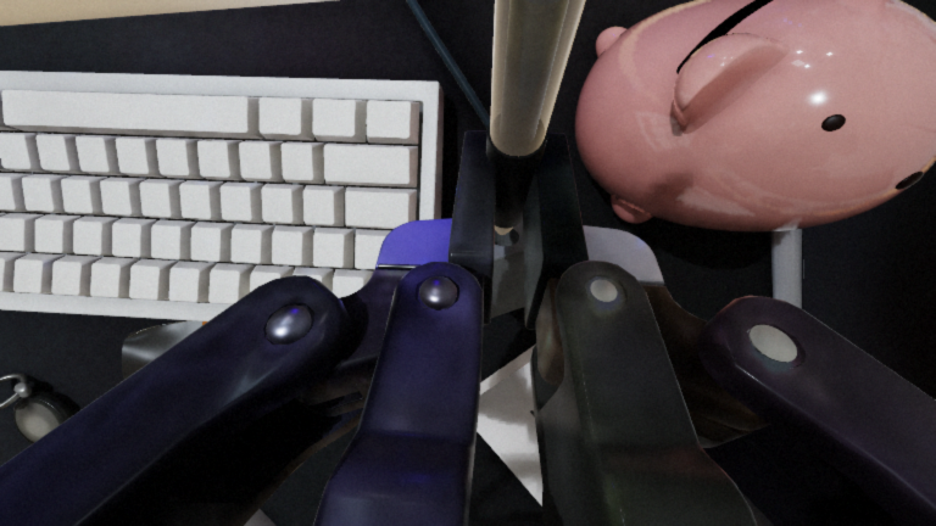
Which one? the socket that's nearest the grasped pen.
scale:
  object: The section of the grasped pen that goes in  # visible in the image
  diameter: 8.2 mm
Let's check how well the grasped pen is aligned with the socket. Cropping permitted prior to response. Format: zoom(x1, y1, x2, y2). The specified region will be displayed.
zoom(440, 130, 590, 280)
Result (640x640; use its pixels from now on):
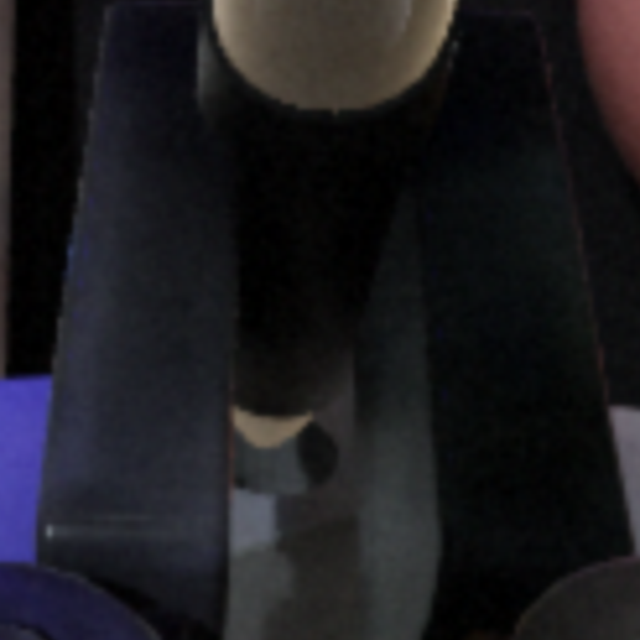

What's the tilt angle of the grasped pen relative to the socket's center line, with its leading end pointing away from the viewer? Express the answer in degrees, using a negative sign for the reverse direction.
33.3

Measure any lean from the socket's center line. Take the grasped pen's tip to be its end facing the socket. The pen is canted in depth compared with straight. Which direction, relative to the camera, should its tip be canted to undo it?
Toward the camera

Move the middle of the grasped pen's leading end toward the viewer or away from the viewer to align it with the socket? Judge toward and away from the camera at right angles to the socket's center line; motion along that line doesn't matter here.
away

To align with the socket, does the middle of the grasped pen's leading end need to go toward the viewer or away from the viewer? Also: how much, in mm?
away, 3.5 mm
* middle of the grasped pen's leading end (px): x=265, y=424
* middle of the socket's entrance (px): x=271, y=451
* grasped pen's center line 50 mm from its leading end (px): x=320, y=74
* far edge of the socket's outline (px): x=275, y=410
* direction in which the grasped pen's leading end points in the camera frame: [0.05, 0.22, 0.97]
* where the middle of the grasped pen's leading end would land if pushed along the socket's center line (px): x=260, y=478
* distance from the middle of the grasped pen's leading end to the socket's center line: 3.5 mm
